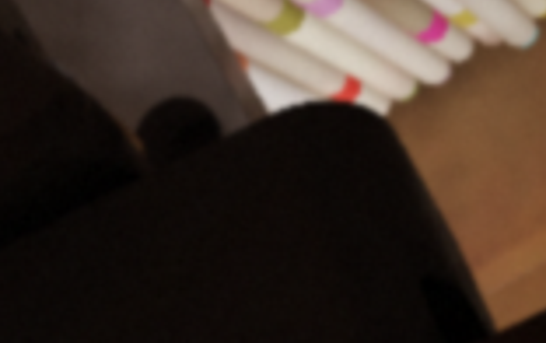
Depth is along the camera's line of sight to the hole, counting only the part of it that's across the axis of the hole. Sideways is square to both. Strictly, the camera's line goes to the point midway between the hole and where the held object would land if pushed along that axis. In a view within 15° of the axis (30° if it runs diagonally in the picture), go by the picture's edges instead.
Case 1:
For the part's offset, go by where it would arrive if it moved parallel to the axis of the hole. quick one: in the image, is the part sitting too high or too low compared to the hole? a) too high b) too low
b
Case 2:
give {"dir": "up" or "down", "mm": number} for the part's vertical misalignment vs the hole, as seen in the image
{"dir": "down", "mm": 6.9}
